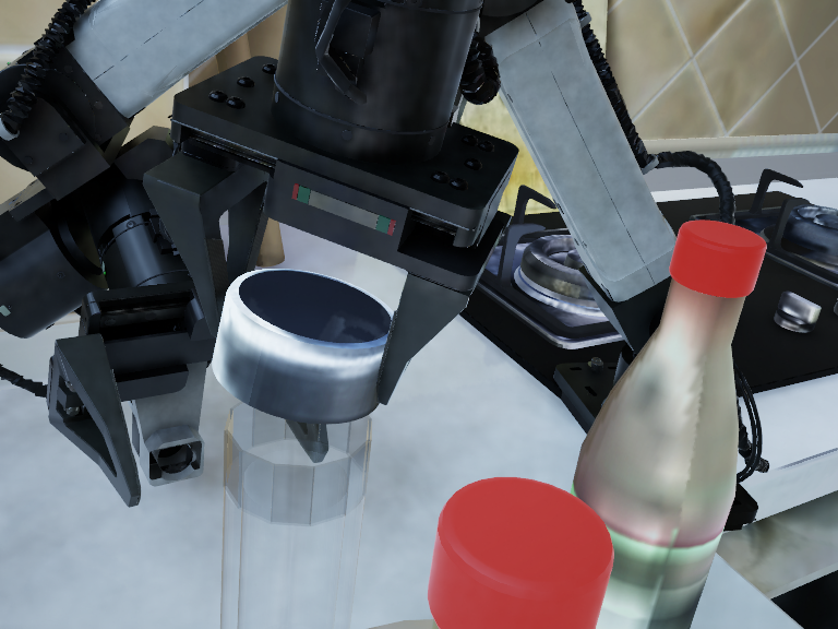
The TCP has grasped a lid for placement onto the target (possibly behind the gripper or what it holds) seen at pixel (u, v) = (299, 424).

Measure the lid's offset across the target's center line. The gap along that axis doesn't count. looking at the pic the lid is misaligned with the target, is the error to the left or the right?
to the left
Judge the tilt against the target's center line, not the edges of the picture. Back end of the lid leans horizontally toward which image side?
Right
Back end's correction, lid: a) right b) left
b
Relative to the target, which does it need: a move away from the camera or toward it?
away
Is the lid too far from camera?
No
